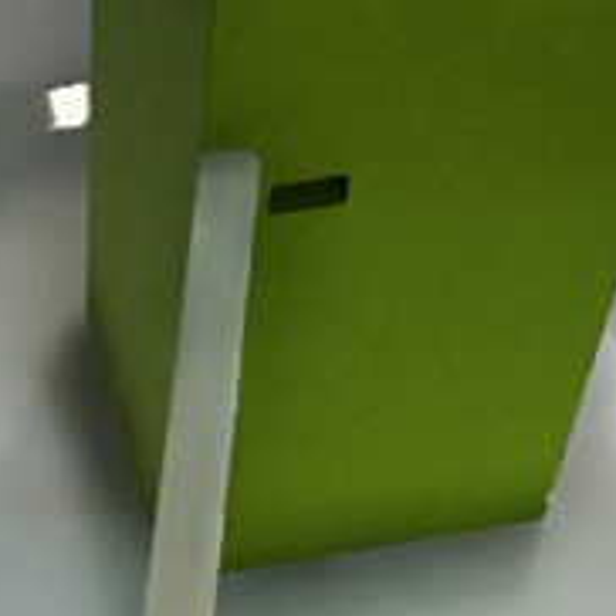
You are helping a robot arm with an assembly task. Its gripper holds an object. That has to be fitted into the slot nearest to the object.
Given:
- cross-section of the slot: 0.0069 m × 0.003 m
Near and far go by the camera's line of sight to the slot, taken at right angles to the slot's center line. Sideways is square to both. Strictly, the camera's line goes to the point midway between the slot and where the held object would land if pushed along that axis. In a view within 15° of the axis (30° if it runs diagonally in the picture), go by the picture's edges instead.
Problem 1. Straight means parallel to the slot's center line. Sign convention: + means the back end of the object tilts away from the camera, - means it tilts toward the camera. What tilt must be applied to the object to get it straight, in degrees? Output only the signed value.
+8

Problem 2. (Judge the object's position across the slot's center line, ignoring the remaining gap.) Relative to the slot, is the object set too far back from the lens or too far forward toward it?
Too far forward toward the lens, 8 mm.

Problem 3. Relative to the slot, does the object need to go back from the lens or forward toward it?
Back from the lens, 8 mm.

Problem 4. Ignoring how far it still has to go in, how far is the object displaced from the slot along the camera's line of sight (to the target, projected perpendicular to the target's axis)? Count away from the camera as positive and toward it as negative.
-8 mm

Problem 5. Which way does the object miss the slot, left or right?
left

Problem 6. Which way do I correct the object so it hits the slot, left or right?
right

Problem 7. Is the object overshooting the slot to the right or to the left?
left

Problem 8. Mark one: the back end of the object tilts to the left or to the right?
left

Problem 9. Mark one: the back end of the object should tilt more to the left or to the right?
right
